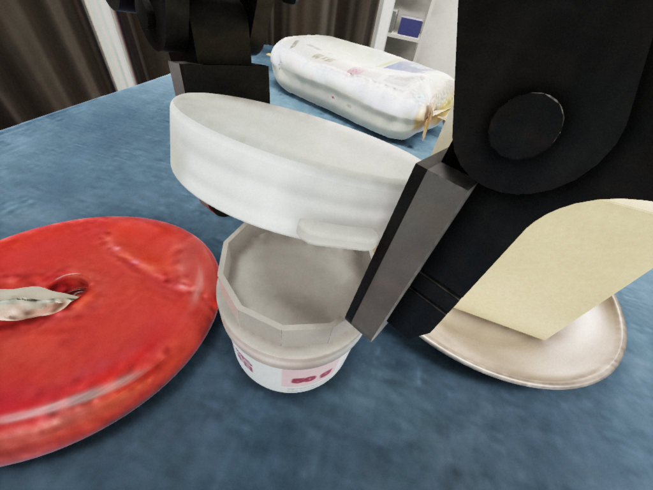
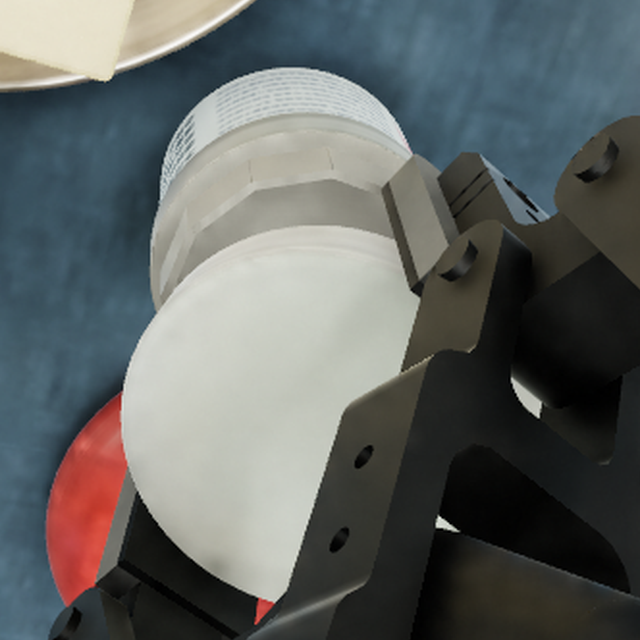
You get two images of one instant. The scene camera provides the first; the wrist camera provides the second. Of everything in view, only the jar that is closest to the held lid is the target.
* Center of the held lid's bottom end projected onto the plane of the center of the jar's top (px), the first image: (297, 255)
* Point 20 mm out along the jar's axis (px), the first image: (307, 201)
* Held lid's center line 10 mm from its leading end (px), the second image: (315, 439)
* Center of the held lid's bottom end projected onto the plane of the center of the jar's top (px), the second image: (308, 315)
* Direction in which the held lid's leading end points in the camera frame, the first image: [-0.27, 0.82, 0.49]
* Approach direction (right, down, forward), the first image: [-0.14, 0.69, 0.71]
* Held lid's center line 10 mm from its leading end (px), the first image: (315, 135)
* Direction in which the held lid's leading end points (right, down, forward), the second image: [0.15, -0.35, 0.92]
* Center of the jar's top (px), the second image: (310, 308)
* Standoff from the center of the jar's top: 25 mm
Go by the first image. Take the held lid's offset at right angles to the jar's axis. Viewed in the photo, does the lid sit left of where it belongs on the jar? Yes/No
Yes
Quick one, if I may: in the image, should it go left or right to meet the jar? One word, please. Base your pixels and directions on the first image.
right
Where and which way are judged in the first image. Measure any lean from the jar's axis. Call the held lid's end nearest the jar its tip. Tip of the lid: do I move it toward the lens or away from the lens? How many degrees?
Away from the lens, 14°
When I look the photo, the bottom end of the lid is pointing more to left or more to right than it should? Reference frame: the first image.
left
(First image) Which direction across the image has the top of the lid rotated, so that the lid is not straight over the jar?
Right
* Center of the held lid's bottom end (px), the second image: (326, 406)
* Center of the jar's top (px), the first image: (301, 256)
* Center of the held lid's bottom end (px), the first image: (304, 181)
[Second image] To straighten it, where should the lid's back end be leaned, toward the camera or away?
It should be leaned away from the camera.
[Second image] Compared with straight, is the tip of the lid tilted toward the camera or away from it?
The tip is tilted 11° away from the camera.
